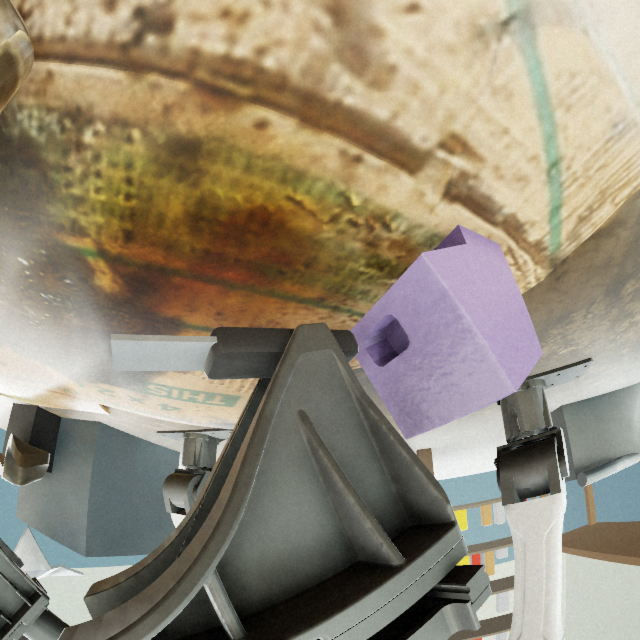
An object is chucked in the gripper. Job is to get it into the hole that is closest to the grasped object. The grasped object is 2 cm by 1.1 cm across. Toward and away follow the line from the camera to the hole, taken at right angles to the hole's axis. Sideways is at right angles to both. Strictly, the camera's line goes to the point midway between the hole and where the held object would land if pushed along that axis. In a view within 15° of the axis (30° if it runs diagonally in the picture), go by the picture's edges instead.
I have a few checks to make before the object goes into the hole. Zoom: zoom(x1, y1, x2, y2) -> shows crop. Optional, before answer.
zoom(60, 220, 430, 590)
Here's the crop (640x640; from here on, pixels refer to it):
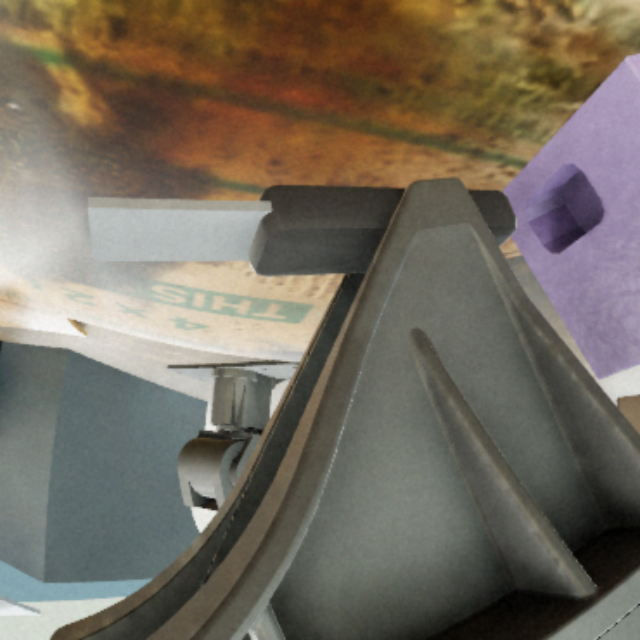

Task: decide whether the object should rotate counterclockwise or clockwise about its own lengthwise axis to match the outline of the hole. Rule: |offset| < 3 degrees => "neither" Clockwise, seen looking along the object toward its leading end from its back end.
Clockwise

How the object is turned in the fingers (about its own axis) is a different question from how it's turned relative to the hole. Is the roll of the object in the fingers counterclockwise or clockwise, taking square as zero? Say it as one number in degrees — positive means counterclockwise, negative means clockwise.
6

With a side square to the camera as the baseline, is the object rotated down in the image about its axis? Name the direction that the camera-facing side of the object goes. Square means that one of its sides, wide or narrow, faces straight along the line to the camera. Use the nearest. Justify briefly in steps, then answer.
Across its leading end, its midline runs from (489, 211) to (503, 247)
Square to the camera, that would run from (495, 208) to (497, 249)
So it's rolled about 30° up in the image
Answer: No

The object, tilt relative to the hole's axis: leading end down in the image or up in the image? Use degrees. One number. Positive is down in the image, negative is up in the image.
17

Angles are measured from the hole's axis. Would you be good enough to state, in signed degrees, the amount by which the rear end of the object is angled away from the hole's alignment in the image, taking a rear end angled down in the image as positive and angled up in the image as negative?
-17°

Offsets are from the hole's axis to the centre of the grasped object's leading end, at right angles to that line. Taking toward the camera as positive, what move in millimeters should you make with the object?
9.2 mm

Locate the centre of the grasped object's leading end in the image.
(496, 229)

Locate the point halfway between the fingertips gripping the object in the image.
(406, 209)

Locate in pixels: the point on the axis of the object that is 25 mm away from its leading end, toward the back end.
(400, 231)

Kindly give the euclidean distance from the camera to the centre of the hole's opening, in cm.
13.0 cm

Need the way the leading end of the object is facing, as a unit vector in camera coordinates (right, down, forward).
[0.84, 0.04, 0.55]

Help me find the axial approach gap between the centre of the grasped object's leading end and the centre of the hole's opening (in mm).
12.6

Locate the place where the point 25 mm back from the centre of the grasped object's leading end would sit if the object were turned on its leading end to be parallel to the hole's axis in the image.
(408, 267)

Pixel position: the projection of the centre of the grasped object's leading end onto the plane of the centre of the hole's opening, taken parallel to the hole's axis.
(533, 212)
